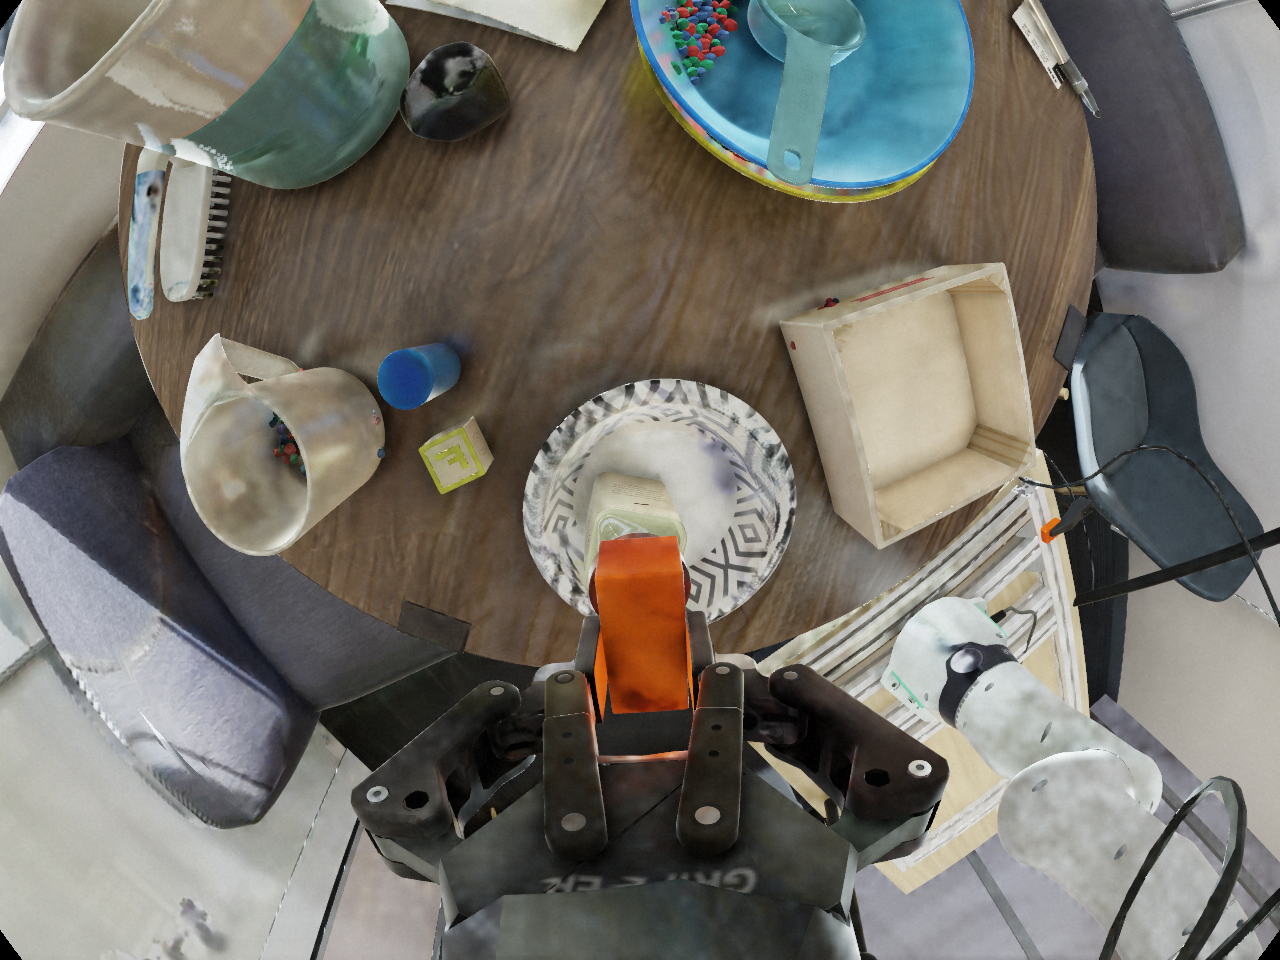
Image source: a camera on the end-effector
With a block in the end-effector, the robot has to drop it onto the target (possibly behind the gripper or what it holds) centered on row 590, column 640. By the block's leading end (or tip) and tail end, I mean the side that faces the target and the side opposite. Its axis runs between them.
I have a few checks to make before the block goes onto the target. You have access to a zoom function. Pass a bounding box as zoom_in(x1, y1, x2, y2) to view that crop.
zoom_in(530, 480, 770, 720)
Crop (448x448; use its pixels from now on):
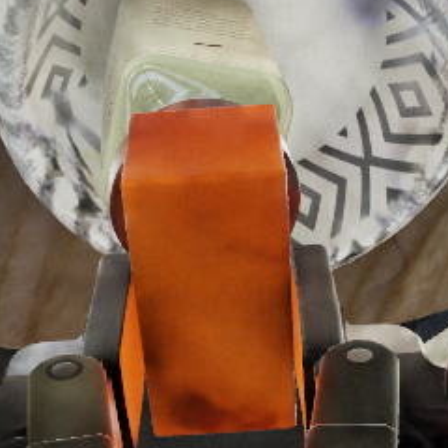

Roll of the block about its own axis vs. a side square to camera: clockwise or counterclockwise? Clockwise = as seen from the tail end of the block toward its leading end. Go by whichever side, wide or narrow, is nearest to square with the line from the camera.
Counterclockwise

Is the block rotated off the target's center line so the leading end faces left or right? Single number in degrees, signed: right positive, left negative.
5

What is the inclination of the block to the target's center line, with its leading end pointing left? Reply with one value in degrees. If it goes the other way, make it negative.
-5

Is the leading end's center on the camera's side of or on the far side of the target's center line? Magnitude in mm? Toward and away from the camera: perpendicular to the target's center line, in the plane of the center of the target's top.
Camera's side, 3 mm
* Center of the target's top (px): [206, 206]
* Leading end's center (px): [212, 235]
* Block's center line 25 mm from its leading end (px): [214, 304]
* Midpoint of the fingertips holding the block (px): [215, 295]
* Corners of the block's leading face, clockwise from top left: [129, 111], [274, 101], [286, 342], [158, 350]
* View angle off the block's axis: 32 degrees
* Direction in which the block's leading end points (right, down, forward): [-0.01, -0.31, 0.95]

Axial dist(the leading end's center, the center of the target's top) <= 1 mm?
No
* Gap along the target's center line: 18 mm
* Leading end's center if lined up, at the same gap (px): [215, 248]
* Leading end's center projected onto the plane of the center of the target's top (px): [204, 194]
